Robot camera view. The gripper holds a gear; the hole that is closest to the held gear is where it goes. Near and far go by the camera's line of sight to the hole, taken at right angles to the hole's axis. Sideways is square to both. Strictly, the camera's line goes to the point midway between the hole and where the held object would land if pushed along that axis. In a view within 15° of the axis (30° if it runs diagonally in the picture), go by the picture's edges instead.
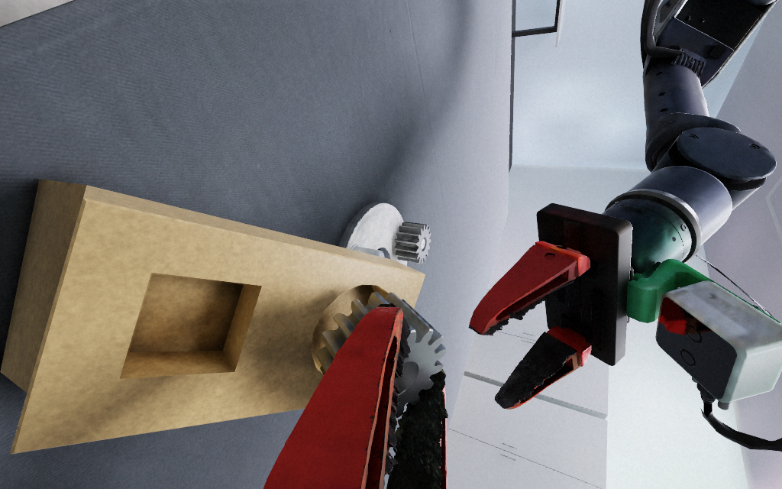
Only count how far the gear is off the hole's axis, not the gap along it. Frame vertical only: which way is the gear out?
Toward the top
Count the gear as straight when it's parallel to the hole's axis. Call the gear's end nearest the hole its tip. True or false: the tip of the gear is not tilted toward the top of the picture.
False
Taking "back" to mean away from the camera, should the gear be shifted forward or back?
back
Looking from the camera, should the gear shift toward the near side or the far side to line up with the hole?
Far side
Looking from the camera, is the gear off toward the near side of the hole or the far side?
Near side
